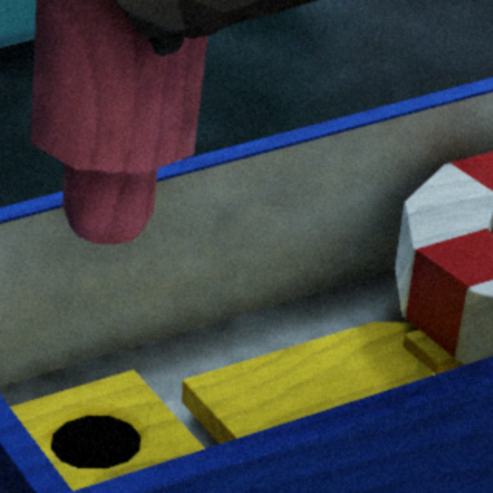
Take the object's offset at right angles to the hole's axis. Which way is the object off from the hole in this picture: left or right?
right

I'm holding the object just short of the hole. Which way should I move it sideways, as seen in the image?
Left.

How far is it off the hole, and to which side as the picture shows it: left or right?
1.7 mm to the right

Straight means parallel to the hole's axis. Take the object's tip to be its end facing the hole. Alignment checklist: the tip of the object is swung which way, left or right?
left

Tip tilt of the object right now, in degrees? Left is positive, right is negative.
+5°
